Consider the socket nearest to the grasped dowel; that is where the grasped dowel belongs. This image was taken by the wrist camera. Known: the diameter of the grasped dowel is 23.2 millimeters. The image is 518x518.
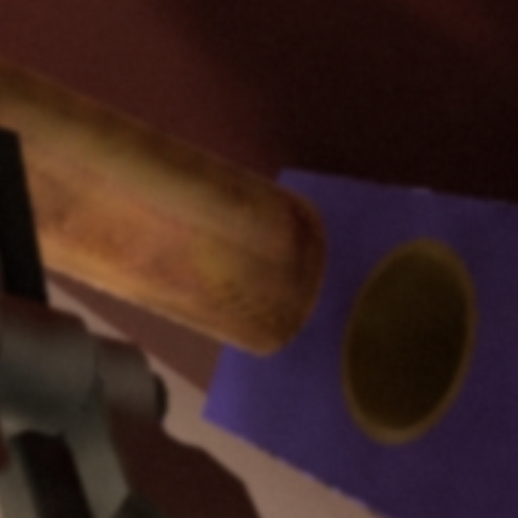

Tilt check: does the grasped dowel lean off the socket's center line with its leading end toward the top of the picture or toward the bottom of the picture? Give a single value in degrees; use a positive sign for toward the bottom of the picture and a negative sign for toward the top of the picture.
-1
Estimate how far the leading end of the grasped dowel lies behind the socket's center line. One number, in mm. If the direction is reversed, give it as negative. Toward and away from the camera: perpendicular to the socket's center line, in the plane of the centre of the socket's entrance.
9
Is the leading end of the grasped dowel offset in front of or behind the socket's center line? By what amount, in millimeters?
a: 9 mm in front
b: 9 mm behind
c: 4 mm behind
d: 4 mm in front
b
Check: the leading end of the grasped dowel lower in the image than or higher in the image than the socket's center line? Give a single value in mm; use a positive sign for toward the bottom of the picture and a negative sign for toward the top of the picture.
-1
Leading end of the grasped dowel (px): [280, 274]
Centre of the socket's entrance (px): [405, 337]
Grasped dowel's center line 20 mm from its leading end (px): [164, 223]
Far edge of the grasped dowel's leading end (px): [242, 257]
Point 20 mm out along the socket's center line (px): [287, 284]
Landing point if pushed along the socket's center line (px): [371, 315]
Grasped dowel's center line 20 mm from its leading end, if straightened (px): [164, 221]
